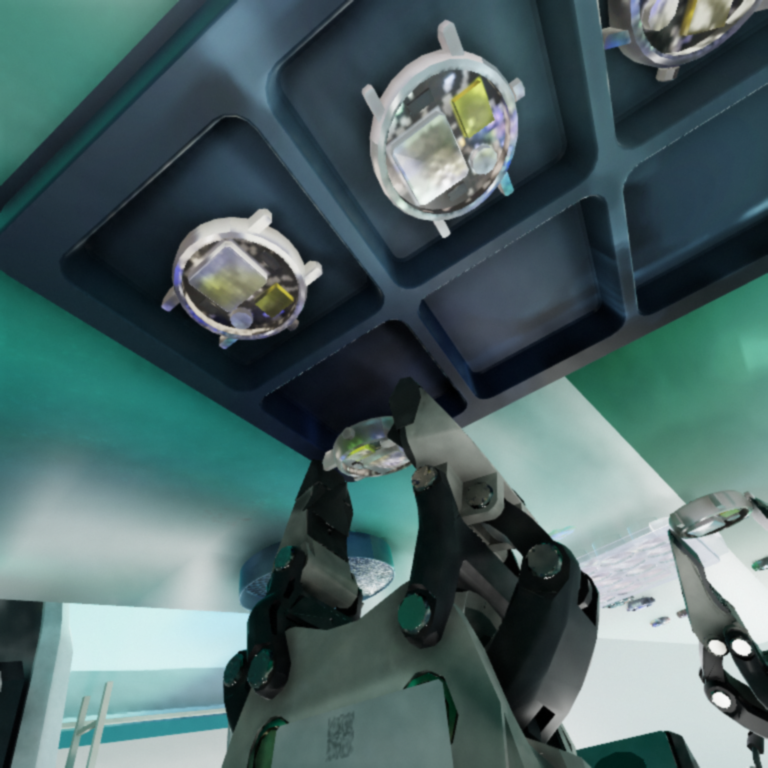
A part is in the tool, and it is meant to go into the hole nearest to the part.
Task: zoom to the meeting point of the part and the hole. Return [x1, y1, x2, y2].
[180, 150, 600, 570]
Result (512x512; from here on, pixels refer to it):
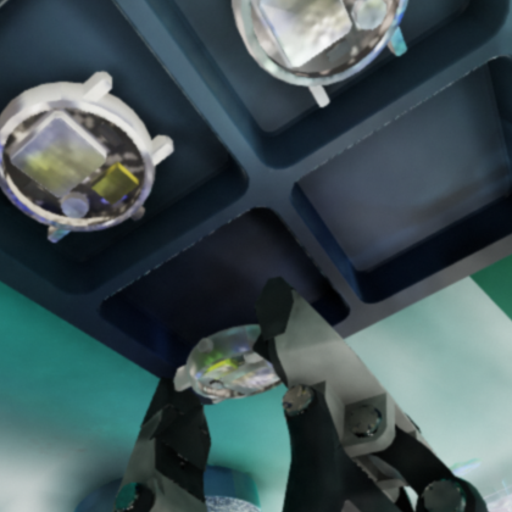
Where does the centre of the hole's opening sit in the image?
[233, 312]
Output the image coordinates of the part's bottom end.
[240, 350]
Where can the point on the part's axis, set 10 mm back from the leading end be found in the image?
[246, 377]
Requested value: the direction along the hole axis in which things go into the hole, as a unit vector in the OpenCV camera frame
[-0.19, -0.71, 0.68]
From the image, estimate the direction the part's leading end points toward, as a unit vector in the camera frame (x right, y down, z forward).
[-0.20, -0.80, 0.56]
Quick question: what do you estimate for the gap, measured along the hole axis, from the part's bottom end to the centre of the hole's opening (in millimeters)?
4
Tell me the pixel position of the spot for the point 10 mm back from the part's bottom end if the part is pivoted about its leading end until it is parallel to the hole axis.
[245, 374]
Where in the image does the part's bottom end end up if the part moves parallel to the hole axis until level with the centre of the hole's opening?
[238, 340]
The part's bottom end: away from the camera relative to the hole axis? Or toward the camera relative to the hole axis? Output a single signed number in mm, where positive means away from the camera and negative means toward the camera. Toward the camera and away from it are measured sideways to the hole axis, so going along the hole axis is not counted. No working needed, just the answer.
15
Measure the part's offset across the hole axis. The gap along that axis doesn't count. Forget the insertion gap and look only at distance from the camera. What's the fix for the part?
Move it toward the camera.
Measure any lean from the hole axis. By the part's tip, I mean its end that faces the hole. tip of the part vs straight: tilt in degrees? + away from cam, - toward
-9°
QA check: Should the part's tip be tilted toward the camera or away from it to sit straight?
The tip should be tilted 9° away from the camera.
